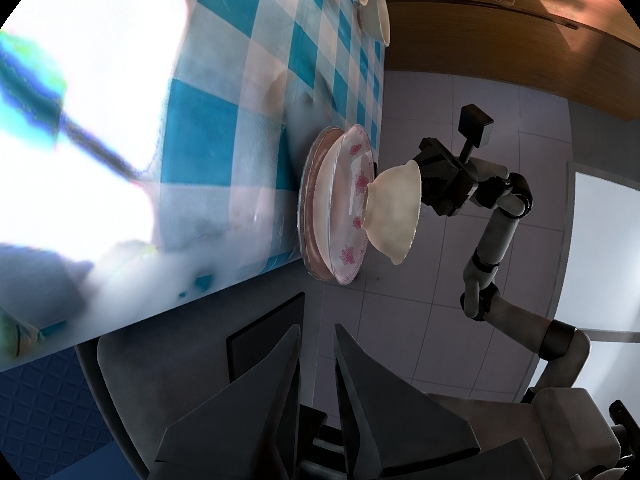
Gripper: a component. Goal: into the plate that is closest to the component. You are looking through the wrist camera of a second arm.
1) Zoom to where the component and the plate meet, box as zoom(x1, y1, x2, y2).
zoom(160, 60, 460, 360)
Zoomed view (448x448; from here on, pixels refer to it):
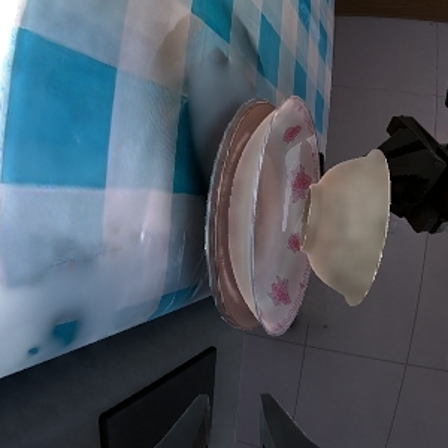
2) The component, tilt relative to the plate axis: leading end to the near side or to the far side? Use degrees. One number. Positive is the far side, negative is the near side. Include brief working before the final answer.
If it were straight, the component would be seen about 77° from end-on
It's seen about 96° from end-on
Its rear end leans 96 - 77 = 19° to the far side, so its leading end points to the near side
Answer: -19
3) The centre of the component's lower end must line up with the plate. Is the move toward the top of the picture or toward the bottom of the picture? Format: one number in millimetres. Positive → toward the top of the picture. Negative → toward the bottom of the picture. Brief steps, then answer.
Leading end at (305, 217), plate at (295, 215)
Gap along the axis ≈ 10.5 mm
Pushed straight in, it lands at (291, 216)
Its miss has a component of 0.9 px toward the bottom of the picture
Scale that way ≈ 1.36 px/mm
Offset = 0.9 / 1.36 = 0.7 mm
Answer: 0.7
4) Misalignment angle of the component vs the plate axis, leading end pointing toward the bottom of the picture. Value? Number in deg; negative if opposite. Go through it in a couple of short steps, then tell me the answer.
Leading end at (305, 217)
30 mm back along its center line: (346, 224)
If it were straight, that would be at (347, 222)
The difference has a component of 2.4 px toward the bottom of the picture
At about 1.41 px/mm, that's 2.4 / 1.41 = 1.7 mm
Its rear end leans asin(1.7 / 30) = 3° that way, so its leading end points toward the top of the picture
Answer: -3
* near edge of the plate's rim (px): (254, 211)
